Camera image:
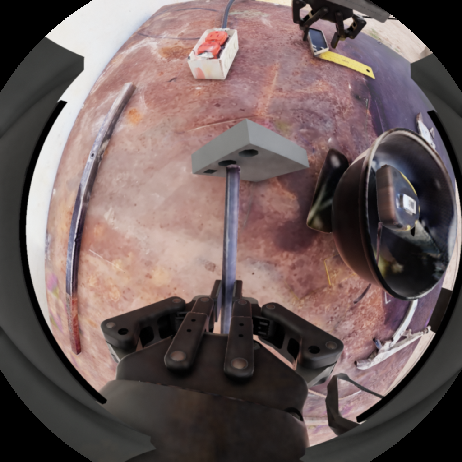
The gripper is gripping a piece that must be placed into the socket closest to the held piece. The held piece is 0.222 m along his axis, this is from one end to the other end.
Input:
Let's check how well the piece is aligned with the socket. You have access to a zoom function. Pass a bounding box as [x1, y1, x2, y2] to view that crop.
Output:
[170, 140, 270, 240]
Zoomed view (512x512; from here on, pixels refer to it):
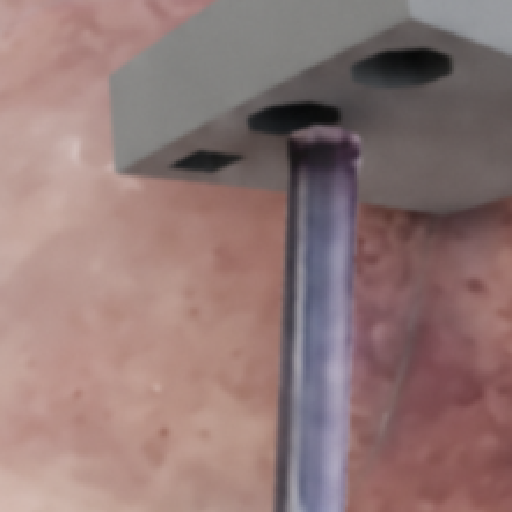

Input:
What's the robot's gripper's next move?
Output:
Tilt the piece's back end 8° to the right, pivoting on its leading end. Move the piece 5 mm to the left. Then slide it straight in.
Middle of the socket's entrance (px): (293, 119)
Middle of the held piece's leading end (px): (325, 133)
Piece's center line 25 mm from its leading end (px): (319, 275)
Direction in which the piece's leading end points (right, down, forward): [0.04, -1.00, -0.02]
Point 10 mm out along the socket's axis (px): (299, 174)
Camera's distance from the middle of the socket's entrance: 16.5 cm
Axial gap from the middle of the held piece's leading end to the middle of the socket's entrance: 3 mm
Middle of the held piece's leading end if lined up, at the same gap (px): (295, 134)
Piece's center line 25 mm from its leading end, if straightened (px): (340, 274)
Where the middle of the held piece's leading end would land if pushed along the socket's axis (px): (323, 117)
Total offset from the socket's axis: 5 mm
